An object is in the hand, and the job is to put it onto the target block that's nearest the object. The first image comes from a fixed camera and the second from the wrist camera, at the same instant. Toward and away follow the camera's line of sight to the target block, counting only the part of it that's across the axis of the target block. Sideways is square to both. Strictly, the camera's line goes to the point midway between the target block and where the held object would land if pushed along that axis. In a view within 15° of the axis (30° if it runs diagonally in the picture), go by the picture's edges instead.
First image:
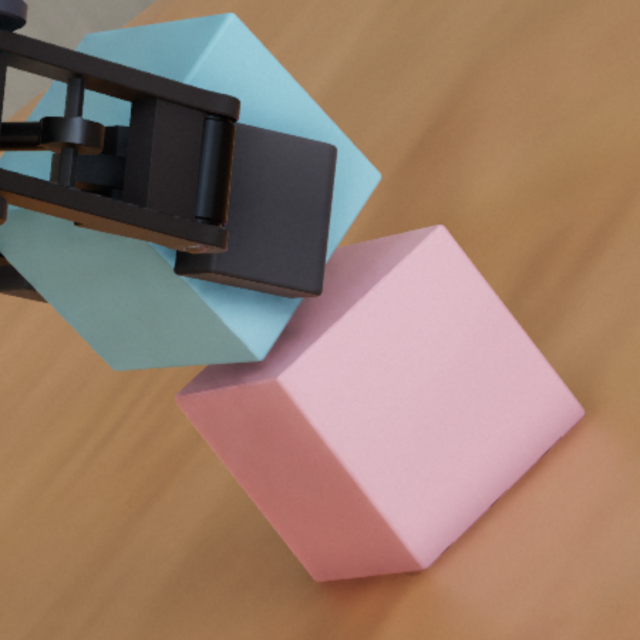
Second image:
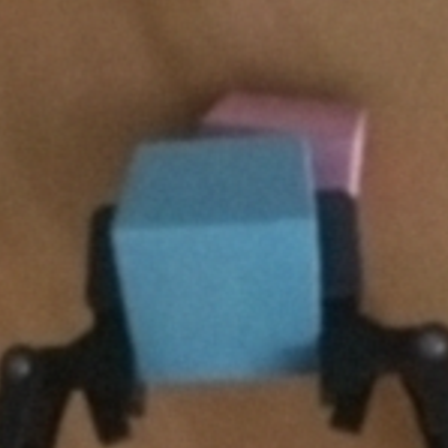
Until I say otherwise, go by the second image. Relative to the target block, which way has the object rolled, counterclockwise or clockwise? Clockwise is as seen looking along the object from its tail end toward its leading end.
counterclockwise

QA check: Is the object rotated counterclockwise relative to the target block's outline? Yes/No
Yes

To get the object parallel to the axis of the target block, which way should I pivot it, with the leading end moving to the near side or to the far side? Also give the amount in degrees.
5 degrees to the far side

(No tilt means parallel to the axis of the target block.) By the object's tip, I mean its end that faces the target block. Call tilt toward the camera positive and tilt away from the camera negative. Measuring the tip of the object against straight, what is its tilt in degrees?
+5°

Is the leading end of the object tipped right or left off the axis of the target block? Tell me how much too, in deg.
14 degrees left

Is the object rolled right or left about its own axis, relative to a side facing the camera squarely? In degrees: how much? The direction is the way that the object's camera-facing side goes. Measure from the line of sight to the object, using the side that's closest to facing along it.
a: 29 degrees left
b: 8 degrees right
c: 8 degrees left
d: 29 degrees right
c

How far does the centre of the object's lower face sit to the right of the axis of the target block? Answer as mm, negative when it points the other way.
-6

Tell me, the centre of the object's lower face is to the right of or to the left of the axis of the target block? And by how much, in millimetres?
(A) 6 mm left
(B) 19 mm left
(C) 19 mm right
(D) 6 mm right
A
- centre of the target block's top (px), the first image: [305, 310]
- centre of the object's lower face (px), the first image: [249, 275]
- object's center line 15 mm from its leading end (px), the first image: [173, 194]
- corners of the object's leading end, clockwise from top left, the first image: [235, 192], [385, 176], [264, 363], [114, 373]
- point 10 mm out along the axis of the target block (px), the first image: [256, 247]
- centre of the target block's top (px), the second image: [270, 205]
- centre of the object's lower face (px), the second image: [227, 211]
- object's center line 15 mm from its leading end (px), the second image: [224, 255]
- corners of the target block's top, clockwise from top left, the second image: [197, 119], [357, 137], [341, 287], [189, 266]
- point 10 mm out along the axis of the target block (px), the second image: [261, 222]
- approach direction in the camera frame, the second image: [0.23, -0.22, 0.95]
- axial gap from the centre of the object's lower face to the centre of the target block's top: 6 mm
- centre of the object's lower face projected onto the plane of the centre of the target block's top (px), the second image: [234, 200]
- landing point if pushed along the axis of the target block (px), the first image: [280, 316]

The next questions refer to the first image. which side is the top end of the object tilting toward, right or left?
left

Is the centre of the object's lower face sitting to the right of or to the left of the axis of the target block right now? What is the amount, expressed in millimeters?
3 mm left

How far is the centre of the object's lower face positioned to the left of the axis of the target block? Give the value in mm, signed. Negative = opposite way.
3
